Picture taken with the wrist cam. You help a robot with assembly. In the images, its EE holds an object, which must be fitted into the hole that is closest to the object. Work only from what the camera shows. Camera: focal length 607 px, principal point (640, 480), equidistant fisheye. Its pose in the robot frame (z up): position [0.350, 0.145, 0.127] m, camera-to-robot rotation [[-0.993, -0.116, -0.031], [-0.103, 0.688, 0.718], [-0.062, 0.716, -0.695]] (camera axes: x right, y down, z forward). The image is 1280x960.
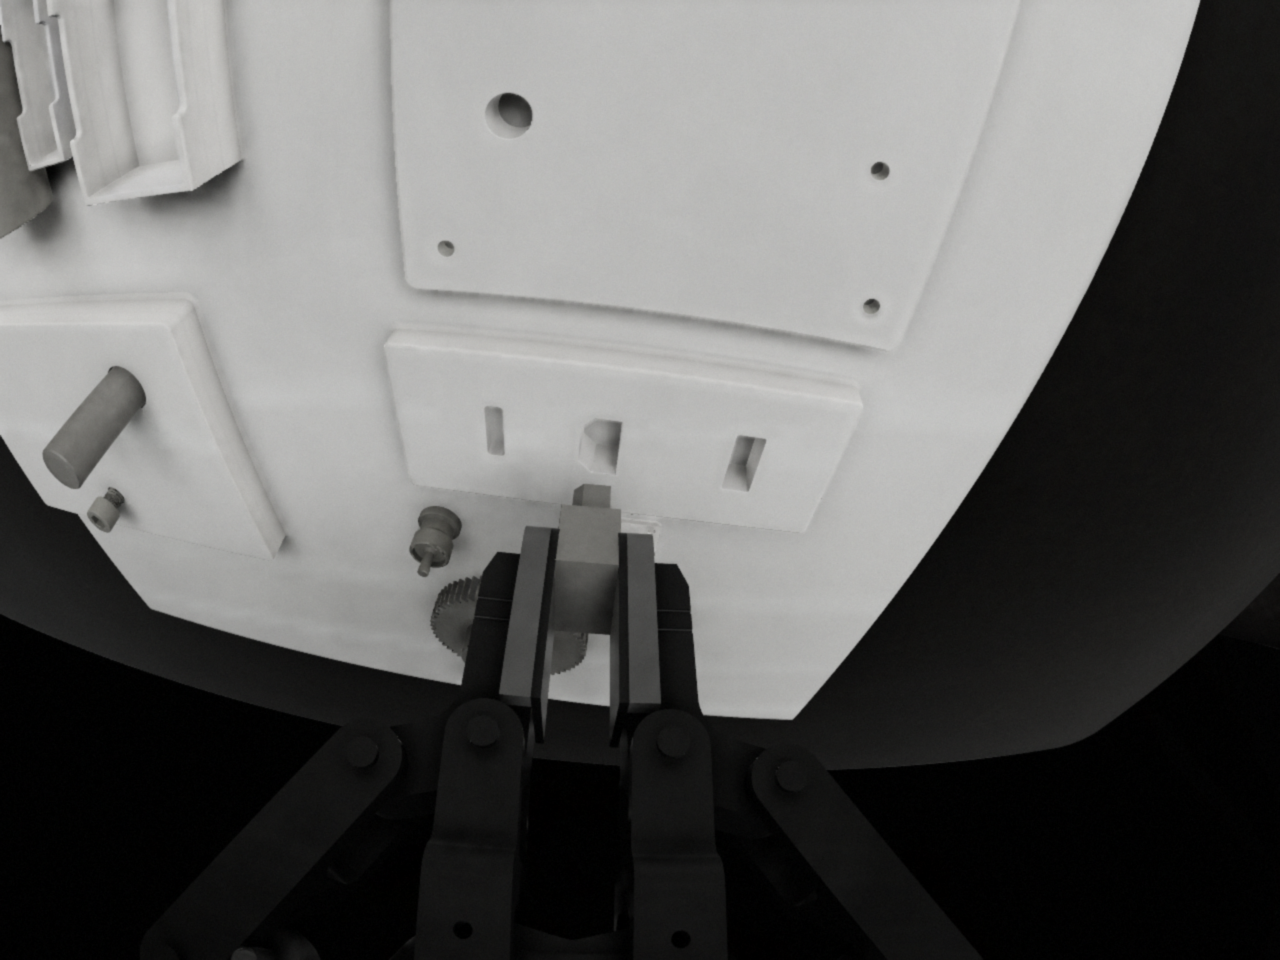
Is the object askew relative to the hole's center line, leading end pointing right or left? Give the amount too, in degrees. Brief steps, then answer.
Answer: Leading end at (590, 513)
20 mm back along its center line: (585, 578)
If it were straight, that would be at (579, 586)
The difference has a component of 5.2 px right
At about 4.94 px/mm, that's 5.2 / 4.94 = 1.1 mm
Its rear end leans asin(1.1 / 20) = 3° that way, so its leading end points left
Answer: Left, 3°

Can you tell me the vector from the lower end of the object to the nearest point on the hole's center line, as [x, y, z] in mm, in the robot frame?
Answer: [0.4, 1.8, 0.0]

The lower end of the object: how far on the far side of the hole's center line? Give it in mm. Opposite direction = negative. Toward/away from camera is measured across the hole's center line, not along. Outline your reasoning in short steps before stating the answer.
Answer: Leading end at (590, 513), hole at (599, 447)
Gap along the axis ≈ 23.5 mm
Pushed straight in, it lands at (601, 442)
Its miss has a component of 5.1 px closer to the camera
Scale that way ≈ 2.88 px/mm
Offset = 5.1 / 2.88 = 1.8 mm
Answer: -1.8

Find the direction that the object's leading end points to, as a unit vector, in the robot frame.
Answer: [0.06, 0.15, -0.99]

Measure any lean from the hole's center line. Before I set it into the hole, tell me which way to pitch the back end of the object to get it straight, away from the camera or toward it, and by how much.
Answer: Away from the camera by 9°

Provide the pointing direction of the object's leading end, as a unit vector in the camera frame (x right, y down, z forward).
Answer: [-0.02, -0.61, 0.79]
